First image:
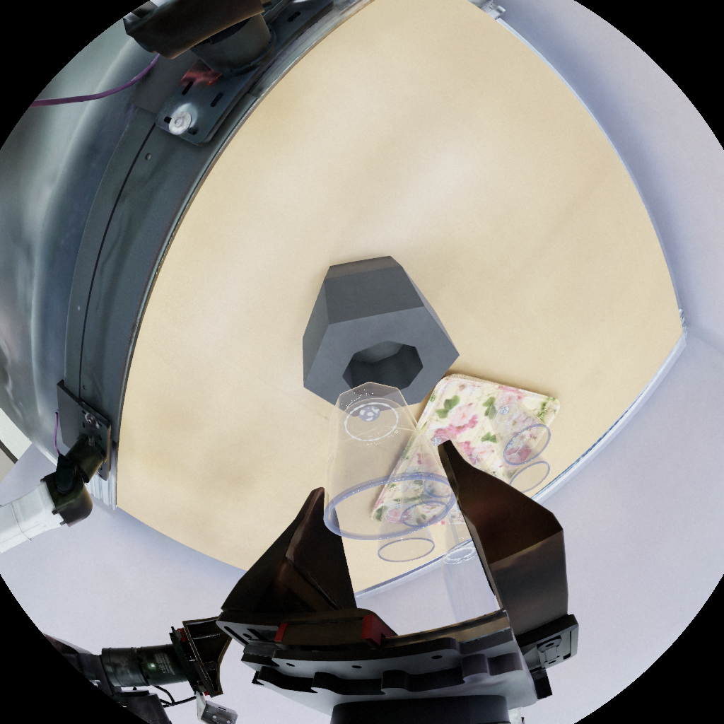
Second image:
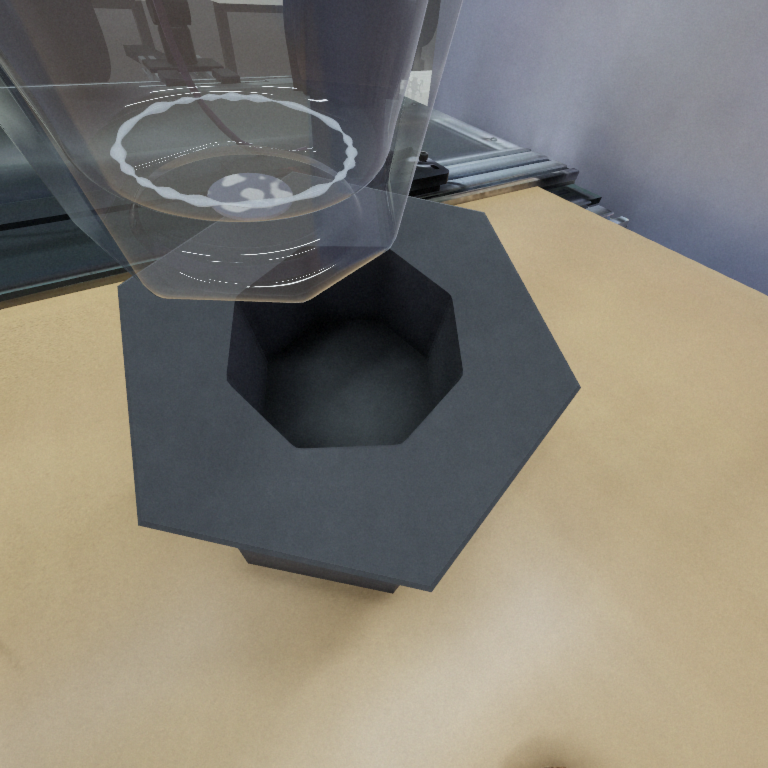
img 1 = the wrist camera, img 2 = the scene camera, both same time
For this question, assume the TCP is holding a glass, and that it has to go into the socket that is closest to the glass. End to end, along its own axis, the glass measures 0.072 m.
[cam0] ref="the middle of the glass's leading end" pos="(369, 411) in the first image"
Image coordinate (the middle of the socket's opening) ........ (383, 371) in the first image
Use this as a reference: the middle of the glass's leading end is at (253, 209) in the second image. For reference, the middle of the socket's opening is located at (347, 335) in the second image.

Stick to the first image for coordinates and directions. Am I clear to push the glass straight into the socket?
Not yet. Tilt the glass's tail end 12° away from the camera, pivoting on its leading end. Shift the glass 15.8 mm right and 3.2 mm away from the camera. Then slide it straight in.
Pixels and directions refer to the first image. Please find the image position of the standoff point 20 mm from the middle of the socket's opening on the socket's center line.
(390, 393)
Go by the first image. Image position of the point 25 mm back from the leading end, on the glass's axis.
(375, 441)
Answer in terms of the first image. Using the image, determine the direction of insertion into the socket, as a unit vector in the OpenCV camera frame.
[-0.16, -0.71, 0.69]
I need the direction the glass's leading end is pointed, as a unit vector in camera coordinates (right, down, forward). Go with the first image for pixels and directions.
[-0.13, -0.55, 0.82]
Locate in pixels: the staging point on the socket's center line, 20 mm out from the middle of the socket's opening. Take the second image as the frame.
(344, 283)
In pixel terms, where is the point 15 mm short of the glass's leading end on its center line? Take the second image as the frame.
(235, 105)
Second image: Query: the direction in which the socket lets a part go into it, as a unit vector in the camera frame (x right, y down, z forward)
[-0.07, 0.38, 0.92]
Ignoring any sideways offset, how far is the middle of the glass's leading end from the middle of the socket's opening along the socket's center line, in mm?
31.7 mm
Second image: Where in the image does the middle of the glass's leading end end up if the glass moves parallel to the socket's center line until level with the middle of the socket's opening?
(285, 313)
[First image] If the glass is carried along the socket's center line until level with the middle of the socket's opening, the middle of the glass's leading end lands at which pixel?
(361, 374)
